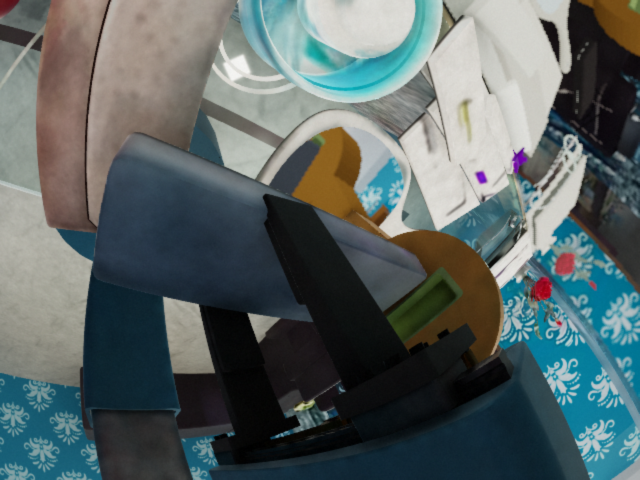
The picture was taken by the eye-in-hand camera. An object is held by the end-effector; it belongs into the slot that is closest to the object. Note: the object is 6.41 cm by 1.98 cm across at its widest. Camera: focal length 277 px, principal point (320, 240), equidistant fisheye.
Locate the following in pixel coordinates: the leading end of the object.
(388, 292)
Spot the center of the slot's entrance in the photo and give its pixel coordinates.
(411, 315)
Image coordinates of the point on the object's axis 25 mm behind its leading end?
(366, 287)
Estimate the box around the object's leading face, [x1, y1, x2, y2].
[354, 255, 428, 326]
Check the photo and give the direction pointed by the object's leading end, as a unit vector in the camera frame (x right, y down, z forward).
[0.74, 0.27, 0.61]
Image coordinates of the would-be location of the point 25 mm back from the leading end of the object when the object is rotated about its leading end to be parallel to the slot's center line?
(370, 288)
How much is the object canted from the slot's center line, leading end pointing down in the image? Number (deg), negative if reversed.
+1
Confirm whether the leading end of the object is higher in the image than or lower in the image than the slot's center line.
Higher
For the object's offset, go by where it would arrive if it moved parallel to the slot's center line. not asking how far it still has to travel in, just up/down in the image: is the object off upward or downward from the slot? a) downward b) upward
b
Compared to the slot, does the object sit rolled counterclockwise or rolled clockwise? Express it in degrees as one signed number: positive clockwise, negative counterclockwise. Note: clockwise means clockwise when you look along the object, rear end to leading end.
+6
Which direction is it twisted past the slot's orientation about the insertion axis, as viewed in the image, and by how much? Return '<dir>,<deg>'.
clockwise,6
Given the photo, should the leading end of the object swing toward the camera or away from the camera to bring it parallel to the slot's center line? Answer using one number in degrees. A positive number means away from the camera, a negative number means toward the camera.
+7
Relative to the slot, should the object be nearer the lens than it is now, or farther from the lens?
Nearer
